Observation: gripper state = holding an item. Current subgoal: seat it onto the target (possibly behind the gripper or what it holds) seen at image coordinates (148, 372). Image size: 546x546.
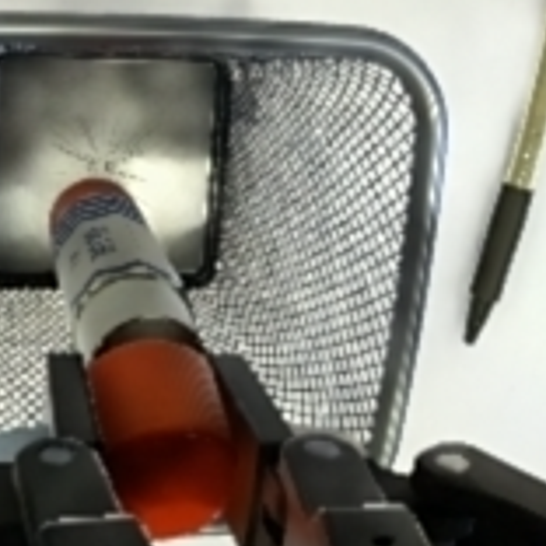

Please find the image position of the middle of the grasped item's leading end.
x=145, y=400
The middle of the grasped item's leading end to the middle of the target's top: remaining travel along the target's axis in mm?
4 mm
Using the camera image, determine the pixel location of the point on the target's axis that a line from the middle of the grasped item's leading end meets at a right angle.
x=152, y=382
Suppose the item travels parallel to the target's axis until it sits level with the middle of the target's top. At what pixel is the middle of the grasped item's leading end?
x=142, y=390
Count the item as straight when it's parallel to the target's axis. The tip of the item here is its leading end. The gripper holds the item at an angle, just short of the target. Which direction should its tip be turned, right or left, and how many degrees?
Left, 4 degrees
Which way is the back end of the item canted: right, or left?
It's canted left.
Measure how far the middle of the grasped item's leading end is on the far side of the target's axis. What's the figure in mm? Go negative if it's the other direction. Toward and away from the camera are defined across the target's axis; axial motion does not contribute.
3
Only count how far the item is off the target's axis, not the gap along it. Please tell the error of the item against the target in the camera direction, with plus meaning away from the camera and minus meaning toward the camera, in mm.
+3 mm
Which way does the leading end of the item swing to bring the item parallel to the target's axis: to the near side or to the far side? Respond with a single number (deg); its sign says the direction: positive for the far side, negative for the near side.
9
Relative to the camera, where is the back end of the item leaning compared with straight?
Away from the camera
